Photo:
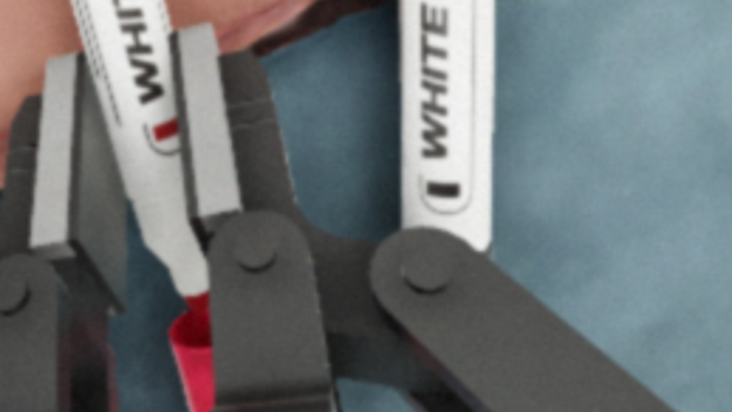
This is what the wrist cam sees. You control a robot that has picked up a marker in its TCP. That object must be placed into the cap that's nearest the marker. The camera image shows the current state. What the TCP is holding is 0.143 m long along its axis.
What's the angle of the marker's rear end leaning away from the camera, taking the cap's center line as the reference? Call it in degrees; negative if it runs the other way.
-1
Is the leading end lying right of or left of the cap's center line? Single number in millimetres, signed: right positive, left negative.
0
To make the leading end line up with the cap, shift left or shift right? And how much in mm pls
0 mm
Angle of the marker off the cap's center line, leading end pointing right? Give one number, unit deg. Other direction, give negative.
-1
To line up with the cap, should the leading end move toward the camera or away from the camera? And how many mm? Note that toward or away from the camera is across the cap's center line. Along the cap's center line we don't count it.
2 mm away
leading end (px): (202, 313)
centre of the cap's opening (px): (207, 325)
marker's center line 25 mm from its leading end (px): (168, 189)
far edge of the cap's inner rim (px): (202, 306)
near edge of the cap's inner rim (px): (213, 346)
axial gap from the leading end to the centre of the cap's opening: 4 mm
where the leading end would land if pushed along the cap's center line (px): (207, 331)
